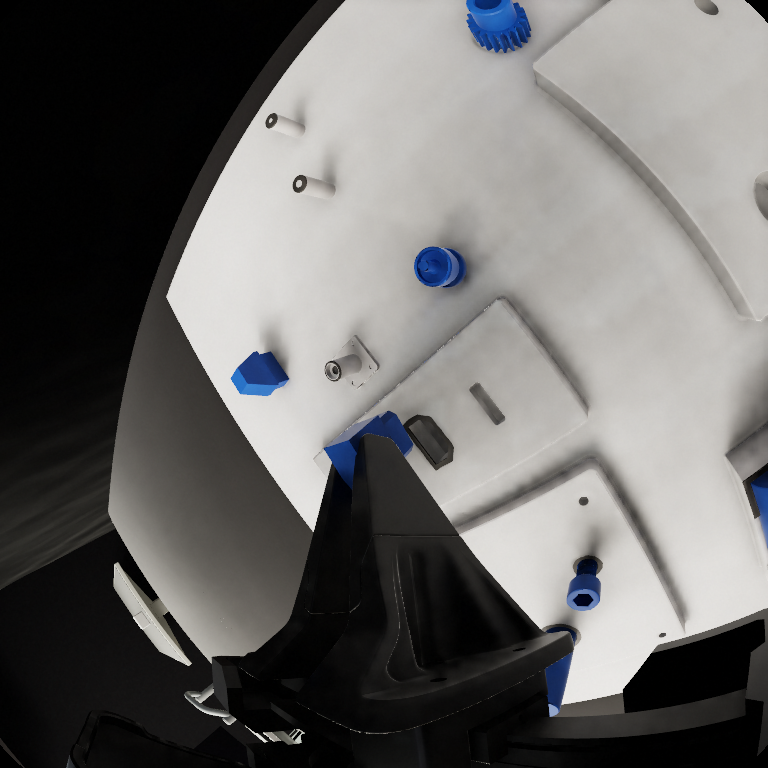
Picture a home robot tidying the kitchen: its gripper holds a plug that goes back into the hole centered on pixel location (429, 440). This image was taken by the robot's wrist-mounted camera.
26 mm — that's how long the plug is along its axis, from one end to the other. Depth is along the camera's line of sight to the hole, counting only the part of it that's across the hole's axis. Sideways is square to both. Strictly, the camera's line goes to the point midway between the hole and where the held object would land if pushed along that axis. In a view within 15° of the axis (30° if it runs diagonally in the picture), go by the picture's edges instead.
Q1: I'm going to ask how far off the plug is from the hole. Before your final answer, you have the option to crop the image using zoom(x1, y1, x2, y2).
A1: zoom(330, 320, 500, 490)
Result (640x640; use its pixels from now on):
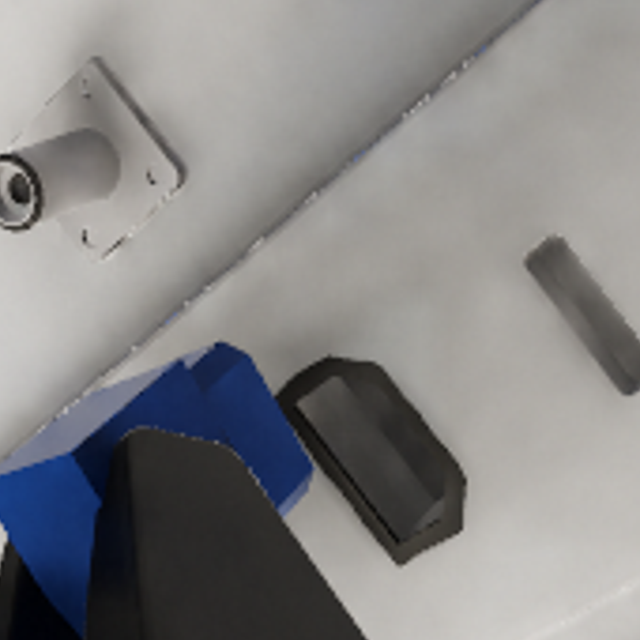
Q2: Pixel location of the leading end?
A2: (249, 422)
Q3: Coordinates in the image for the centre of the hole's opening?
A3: (375, 454)
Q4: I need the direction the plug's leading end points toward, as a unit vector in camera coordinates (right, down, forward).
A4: [0.52, -0.39, 0.76]
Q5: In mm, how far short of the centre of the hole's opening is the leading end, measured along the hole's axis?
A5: 15.0 mm
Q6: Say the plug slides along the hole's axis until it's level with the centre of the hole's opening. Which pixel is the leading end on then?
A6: (318, 369)
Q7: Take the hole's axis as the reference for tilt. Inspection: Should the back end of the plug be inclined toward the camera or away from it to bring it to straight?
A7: The back end should be inclined 8° toward the camera.
